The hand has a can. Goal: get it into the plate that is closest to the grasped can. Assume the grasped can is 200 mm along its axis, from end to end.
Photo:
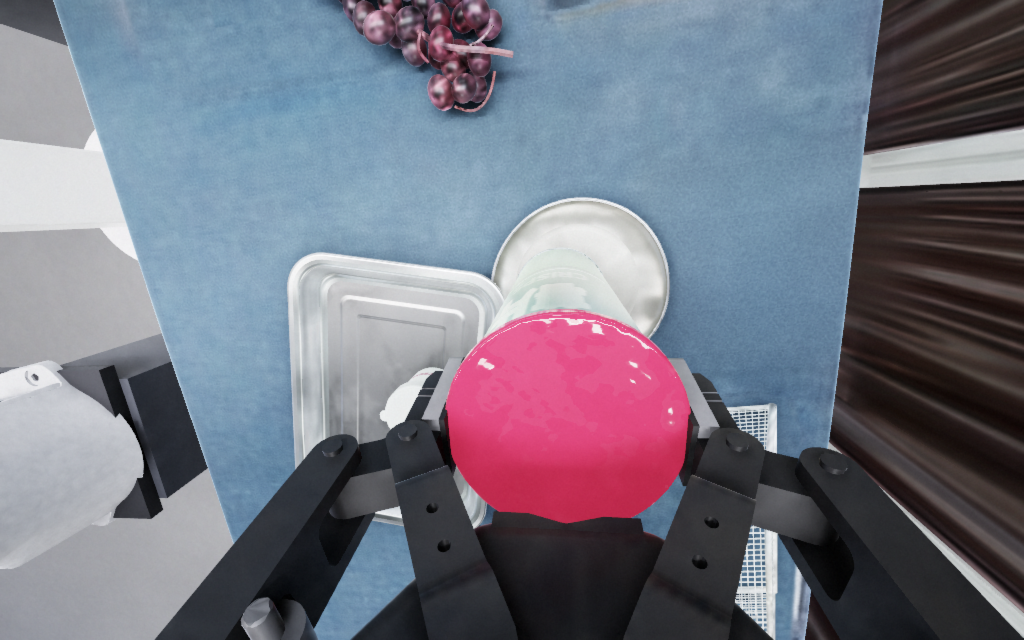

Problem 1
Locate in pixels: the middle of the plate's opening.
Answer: (578, 290)
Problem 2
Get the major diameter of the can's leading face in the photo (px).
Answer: 91 px
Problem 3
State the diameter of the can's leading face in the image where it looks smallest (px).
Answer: 88 px
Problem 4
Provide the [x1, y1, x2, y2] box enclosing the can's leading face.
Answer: [514, 247, 605, 336]
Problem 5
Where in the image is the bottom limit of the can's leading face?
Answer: (558, 336)
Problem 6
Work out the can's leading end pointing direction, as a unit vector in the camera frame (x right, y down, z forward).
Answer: [0.11, -0.26, 0.96]
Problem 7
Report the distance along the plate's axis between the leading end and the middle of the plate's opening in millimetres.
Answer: Hard to tell from nearly end-on: roughly 4 to 37 mm. A look from the side would settle it.
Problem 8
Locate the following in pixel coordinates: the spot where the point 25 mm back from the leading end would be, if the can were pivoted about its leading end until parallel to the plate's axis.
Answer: (559, 300)
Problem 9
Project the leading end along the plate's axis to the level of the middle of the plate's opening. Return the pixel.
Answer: (559, 290)
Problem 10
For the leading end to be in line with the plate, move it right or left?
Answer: right
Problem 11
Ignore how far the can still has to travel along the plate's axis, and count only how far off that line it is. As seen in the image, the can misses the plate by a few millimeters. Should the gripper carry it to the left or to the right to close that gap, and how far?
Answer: To the right, 14.4 mm
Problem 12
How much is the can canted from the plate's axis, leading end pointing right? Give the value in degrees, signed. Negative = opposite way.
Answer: 0
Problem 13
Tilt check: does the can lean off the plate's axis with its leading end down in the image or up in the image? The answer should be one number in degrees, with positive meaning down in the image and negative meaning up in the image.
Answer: 0
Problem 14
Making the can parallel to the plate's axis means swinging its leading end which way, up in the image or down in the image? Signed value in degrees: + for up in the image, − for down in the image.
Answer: 0
